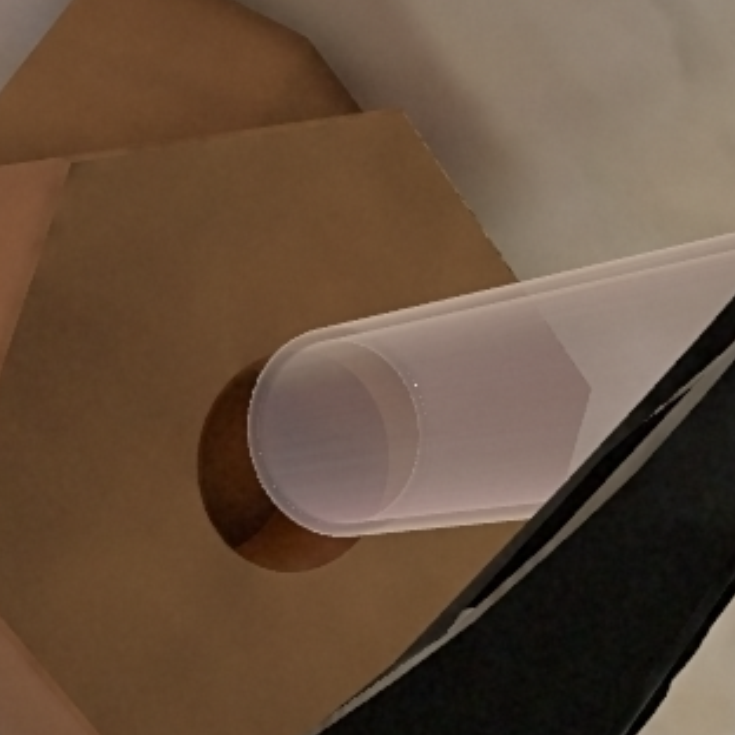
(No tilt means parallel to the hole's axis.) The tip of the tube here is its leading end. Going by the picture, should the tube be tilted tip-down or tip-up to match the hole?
tip-up
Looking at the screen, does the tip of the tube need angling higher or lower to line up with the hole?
Higher
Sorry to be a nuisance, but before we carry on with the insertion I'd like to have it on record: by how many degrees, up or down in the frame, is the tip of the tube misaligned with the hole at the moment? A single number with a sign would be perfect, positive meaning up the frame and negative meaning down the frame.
-7°
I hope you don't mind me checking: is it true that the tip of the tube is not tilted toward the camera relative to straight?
Yes
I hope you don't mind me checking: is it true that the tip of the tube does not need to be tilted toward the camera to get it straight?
No
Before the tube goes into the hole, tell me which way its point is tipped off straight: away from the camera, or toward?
Away
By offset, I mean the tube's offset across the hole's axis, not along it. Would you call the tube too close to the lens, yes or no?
No
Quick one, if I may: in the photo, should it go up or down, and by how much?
Down, 2.4 mm
